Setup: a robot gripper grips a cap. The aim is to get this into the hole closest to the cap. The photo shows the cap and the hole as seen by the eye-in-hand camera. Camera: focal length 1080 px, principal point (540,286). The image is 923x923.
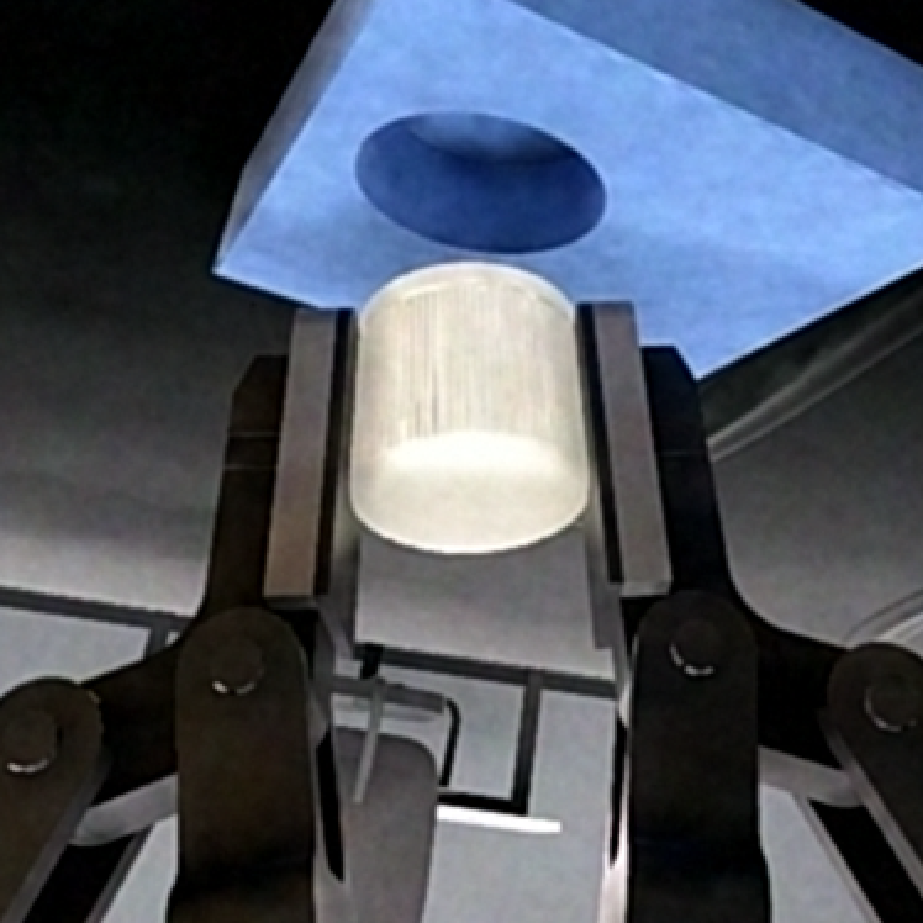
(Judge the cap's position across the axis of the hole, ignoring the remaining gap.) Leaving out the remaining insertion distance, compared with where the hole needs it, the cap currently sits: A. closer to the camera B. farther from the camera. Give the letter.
B
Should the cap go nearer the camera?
Yes
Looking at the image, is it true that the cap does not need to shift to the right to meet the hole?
Yes
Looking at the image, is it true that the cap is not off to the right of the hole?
No
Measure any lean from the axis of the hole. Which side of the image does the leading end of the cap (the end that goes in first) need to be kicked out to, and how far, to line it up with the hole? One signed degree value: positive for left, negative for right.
-8.7°
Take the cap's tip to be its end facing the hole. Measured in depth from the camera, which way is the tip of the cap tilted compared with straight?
Away from the camera
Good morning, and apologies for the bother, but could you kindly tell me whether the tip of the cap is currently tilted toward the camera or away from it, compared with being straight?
Away
